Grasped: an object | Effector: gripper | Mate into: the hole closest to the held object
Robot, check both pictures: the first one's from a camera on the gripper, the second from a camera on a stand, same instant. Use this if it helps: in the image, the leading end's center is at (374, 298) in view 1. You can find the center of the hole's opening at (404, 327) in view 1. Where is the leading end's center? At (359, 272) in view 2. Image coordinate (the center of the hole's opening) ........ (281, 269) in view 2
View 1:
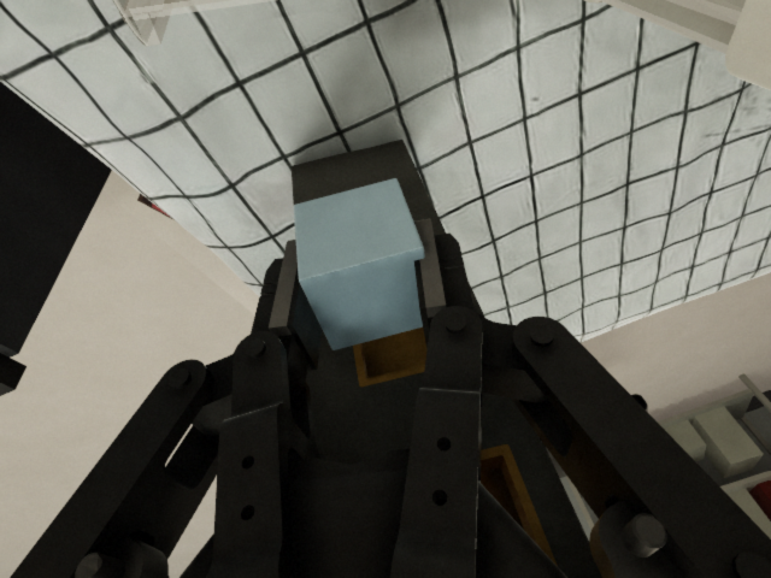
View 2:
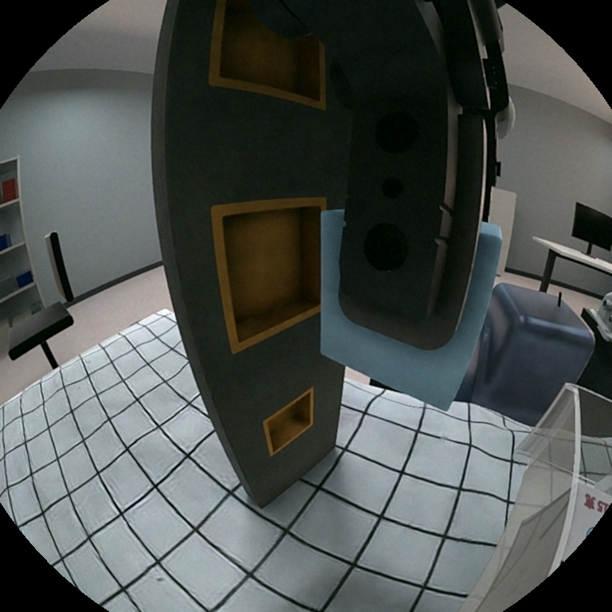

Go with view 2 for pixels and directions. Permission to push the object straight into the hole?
Not yet. Move the object 6 mm toward the bottom of the picture and 7 mm toward the viewer. Then guide it straight in.
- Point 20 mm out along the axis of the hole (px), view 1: (398, 294)
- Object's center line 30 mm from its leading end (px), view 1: (355, 236)
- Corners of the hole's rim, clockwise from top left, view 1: (352, 303), (436, 283), (464, 355), (366, 378)
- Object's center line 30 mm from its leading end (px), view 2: (465, 301)
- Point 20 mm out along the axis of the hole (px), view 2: (329, 285)
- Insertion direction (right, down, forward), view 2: [-0.71, -0.31, 0.63]
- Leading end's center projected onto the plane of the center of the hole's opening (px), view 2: (301, 256)
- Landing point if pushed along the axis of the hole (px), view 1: (383, 337)
